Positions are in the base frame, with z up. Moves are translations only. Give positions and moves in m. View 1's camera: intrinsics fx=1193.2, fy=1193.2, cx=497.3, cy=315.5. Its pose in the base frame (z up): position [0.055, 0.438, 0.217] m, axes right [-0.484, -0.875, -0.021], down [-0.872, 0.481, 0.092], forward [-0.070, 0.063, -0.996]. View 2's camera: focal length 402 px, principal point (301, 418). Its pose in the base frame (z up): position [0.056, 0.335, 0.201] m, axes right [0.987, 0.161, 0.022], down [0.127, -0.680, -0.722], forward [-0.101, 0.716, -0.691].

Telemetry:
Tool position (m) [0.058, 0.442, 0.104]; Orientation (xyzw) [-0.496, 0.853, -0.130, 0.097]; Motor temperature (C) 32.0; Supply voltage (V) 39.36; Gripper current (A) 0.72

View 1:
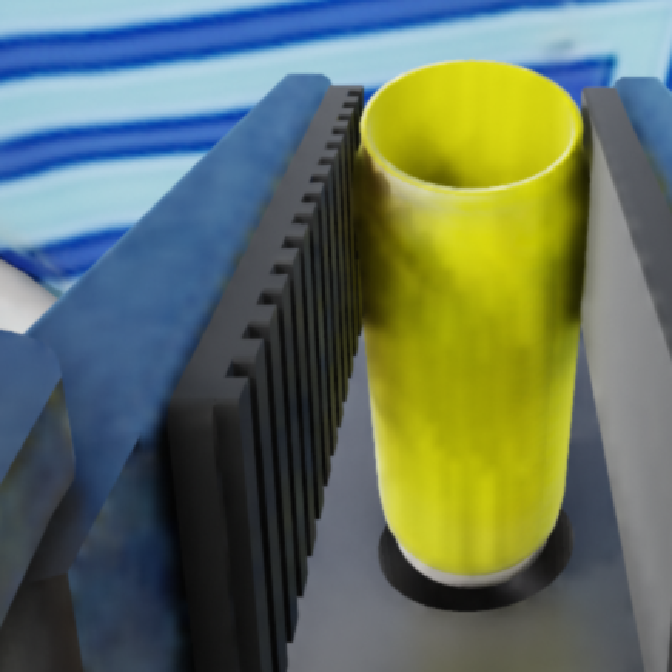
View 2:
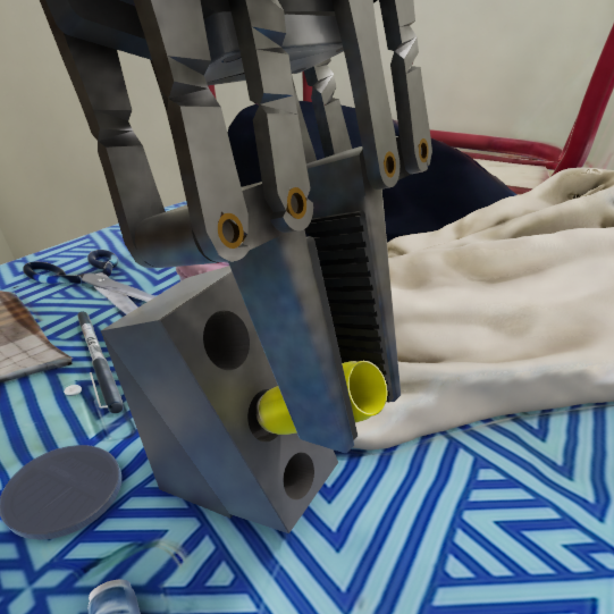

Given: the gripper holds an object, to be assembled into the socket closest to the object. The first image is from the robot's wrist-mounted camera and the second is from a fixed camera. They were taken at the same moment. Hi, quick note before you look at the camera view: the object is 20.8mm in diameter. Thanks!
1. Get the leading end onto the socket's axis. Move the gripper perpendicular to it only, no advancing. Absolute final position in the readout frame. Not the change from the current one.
[0.059, 0.442, 0.102]
